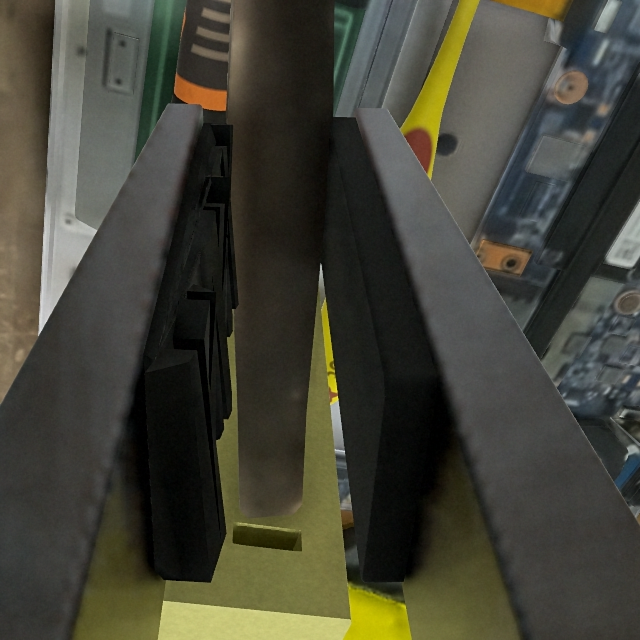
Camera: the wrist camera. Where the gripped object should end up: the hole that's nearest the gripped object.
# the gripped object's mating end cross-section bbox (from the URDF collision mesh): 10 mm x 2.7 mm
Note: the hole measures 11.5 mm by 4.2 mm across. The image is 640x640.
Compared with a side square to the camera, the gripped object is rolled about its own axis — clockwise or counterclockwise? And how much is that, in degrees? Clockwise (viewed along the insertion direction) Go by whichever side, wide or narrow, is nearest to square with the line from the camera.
6° counterclockwise
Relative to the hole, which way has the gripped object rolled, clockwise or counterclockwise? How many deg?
5° counterclockwise
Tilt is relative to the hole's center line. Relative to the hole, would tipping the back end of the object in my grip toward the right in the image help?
Yes
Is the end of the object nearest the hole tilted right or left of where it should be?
right
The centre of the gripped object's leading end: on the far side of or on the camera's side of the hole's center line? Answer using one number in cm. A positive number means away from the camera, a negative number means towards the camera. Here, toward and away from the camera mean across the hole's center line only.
0.14
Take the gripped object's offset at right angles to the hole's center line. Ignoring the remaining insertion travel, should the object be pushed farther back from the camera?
No.
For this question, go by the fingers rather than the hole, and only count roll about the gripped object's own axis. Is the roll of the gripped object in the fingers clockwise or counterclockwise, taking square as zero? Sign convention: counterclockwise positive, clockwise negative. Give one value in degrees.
5
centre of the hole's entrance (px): (267, 536)
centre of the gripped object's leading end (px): (270, 511)
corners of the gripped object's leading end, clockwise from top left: (241, 508), (297, 503), (298, 514), (242, 519)
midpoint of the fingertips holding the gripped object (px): (278, 192)
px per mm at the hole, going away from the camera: 5.1
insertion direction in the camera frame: [-0.27, 0.78, 0.57]
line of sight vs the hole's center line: 38°
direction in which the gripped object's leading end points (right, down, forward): [-0.06, 0.82, 0.56]
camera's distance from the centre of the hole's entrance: 12.0 cm
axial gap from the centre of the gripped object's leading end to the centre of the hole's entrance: 0.44 cm
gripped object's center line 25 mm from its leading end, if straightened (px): (310, 401)
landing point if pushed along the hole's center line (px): (264, 528)
